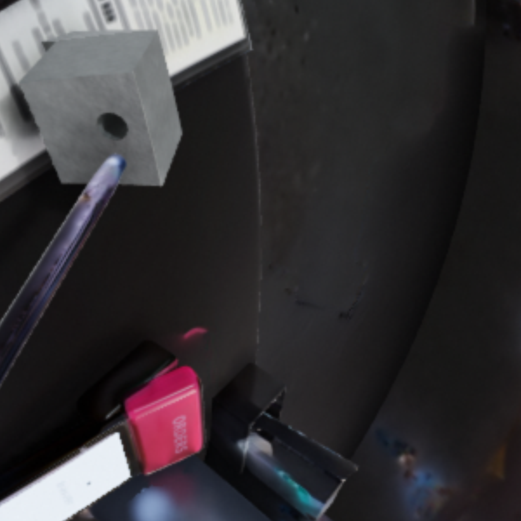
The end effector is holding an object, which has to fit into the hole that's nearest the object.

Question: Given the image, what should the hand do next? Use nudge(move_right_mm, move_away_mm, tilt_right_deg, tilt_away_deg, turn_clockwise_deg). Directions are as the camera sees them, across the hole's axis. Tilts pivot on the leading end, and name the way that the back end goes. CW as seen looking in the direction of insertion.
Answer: nudge(-8.1, -9.0, 3, -2, 0)
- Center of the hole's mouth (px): (111,126)
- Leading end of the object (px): (117,161)
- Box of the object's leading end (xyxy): [107, 152, 127, 169]
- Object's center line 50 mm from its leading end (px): (65,247)
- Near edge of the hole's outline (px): (117,115)
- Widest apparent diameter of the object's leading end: 21 px
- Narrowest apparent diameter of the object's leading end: 14 px
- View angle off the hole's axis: 37°
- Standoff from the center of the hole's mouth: 7 mm
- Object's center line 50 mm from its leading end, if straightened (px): (72,248)
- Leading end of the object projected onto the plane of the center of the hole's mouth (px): (122,151)
